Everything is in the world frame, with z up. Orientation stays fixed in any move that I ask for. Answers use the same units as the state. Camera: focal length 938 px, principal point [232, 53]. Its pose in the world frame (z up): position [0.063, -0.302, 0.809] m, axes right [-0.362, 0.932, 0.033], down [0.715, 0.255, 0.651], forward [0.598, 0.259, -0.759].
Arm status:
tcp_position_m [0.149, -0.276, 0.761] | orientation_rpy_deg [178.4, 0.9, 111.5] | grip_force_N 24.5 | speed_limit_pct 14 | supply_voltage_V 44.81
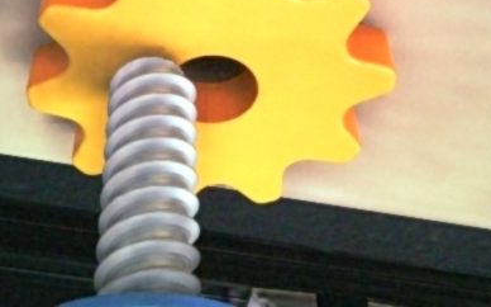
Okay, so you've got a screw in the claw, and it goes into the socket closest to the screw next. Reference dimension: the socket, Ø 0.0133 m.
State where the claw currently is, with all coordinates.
[0.149, -0.276, 0.761]
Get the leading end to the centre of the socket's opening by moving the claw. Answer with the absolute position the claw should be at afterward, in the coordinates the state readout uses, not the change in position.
[0.149, -0.266, 0.759]
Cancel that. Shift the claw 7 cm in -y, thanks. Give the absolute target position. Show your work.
Now at [0.149, -0.276, 0.761]
Move by [0.000, -0.070, 0.000]
x: 0.149 + 0.000 = 0.149
y: -0.276 - 0.070 = -0.346
z: 0.761 + 0.000 = 0.761
=> [0.149, -0.346, 0.761]
